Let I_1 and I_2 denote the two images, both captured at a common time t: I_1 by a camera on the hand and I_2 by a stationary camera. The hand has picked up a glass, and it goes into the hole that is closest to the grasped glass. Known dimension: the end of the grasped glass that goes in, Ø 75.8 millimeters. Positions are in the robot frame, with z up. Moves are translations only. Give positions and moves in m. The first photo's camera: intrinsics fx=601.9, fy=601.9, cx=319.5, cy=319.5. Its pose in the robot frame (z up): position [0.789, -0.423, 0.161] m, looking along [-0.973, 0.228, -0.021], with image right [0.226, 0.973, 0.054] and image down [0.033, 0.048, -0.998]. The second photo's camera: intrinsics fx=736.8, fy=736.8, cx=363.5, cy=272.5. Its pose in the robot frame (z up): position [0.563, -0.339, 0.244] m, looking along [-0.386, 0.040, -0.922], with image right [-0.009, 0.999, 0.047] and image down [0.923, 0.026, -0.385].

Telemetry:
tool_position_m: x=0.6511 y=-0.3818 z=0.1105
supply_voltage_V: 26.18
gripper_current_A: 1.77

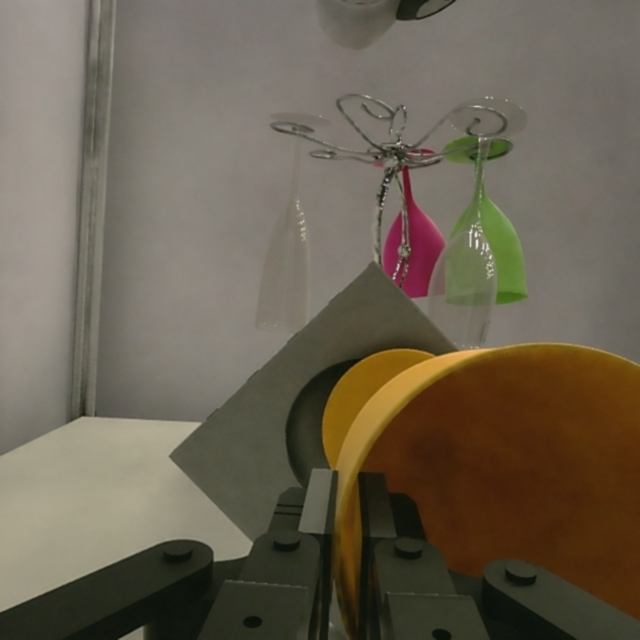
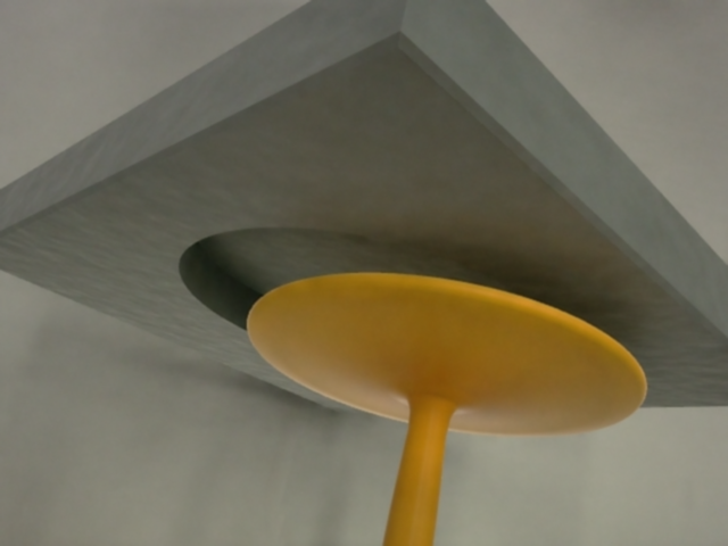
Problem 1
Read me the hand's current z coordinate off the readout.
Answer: 0.1105
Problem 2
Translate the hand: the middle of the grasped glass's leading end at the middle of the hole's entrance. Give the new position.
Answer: x=0.6395 y=-0.3969 z=0.1043
